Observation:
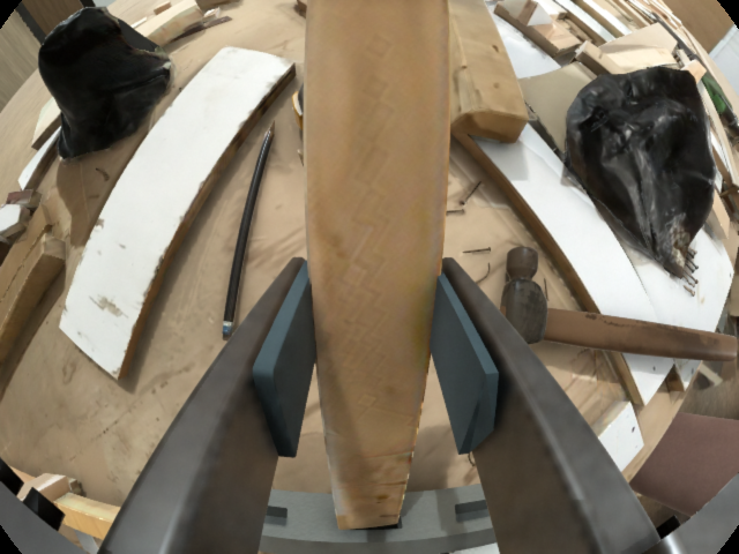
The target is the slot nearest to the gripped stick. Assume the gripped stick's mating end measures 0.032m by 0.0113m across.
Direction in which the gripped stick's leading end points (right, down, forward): [-0.01, 0.92, 0.40]
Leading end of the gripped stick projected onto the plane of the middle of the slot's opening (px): (367, 519)

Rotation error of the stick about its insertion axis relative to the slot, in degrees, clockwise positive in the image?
-6.1

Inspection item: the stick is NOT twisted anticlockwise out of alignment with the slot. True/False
False
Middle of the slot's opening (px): (371, 520)

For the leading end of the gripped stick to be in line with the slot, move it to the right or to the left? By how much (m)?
0.0025 m right

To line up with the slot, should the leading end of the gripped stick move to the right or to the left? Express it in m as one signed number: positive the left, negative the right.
-0.0025
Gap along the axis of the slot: 0.0014 m
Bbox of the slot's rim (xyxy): [341, 510, 402, 529]
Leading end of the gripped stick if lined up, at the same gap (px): (372, 519)
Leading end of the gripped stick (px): (367, 519)

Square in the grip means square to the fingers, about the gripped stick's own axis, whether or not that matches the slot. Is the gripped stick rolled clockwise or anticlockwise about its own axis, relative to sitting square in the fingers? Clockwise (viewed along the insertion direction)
Anticlockwise

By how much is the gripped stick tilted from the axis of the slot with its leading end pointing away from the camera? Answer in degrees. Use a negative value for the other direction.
-0.9

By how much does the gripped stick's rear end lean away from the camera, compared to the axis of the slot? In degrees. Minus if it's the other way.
+0.9

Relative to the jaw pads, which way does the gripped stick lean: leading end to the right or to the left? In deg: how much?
0.2° left
